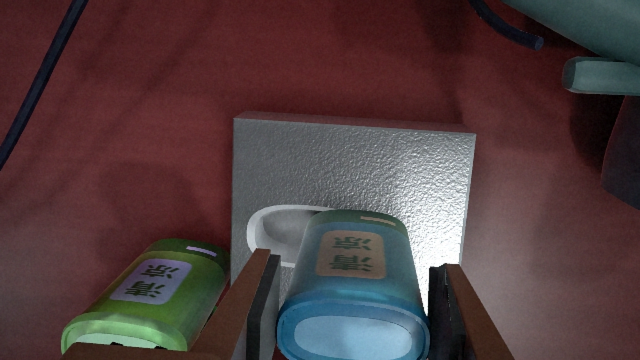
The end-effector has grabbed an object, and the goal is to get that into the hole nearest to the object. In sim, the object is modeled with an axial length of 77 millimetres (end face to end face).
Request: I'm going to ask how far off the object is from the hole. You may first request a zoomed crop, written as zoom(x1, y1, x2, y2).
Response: zoom(190, 0, 550, 360)
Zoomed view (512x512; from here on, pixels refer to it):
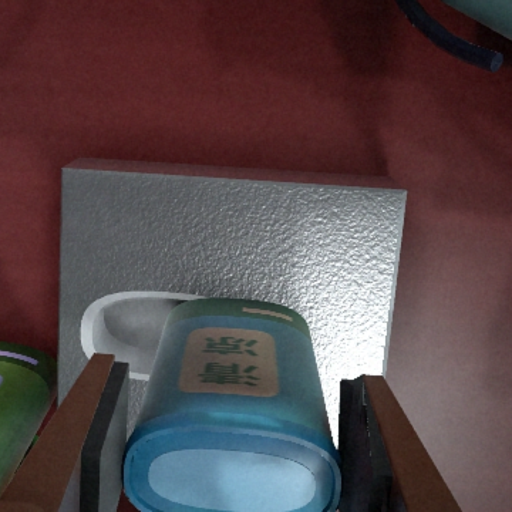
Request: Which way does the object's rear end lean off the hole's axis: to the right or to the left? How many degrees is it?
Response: 0.0 degrees
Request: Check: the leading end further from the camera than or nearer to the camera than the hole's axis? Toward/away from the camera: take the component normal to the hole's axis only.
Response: Nearer
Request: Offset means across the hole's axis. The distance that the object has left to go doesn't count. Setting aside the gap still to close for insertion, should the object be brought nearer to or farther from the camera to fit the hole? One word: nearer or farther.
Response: farther
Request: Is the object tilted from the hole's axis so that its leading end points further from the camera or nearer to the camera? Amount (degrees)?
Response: 1.3 degrees nearer
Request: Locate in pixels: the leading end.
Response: (236, 335)
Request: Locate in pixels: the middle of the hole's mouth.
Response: (165, 337)
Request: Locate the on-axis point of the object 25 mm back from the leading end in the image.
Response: (235, 371)
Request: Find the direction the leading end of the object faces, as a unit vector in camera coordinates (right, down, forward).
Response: [0.07, -0.25, 0.97]
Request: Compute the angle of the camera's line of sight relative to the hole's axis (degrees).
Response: 19.4
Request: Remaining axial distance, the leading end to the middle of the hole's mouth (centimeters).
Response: 0.17 cm
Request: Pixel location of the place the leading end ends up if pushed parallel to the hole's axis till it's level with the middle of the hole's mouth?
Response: (236, 333)
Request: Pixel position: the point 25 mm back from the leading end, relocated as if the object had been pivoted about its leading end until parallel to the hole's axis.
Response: (235, 369)
